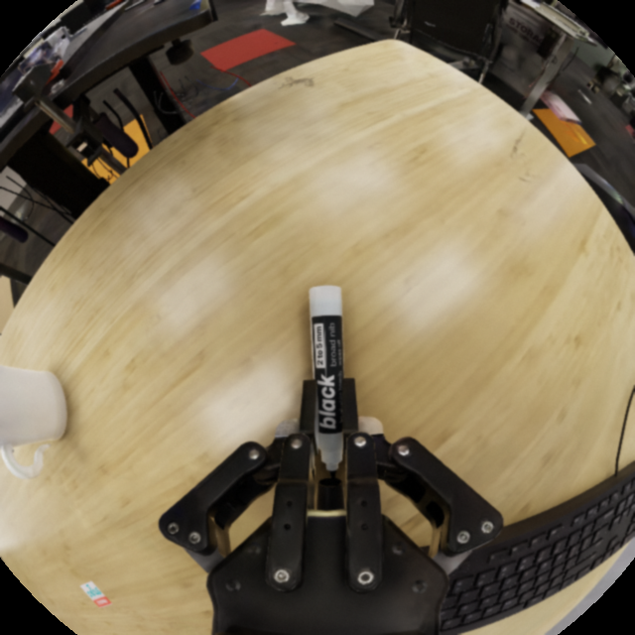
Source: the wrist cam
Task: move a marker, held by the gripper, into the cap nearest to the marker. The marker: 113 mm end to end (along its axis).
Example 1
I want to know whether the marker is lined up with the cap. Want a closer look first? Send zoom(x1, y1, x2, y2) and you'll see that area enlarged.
zoom(280, 430, 380, 530)
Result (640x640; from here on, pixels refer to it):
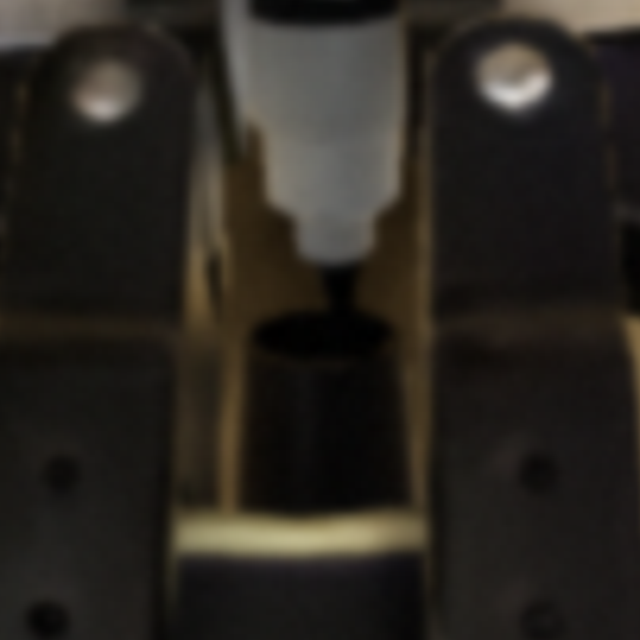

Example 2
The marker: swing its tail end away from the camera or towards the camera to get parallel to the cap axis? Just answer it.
away

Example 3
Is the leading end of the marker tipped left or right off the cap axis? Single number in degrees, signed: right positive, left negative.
1

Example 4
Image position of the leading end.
(338, 314)

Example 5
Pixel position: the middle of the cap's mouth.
(322, 335)

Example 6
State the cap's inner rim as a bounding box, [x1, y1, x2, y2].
[251, 309, 393, 362]

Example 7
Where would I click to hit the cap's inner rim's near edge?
(322, 362)

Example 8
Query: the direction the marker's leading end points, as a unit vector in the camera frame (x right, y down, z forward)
[0.04, 0.99, -0.11]

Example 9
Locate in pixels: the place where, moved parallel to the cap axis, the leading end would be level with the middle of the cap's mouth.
(338, 328)
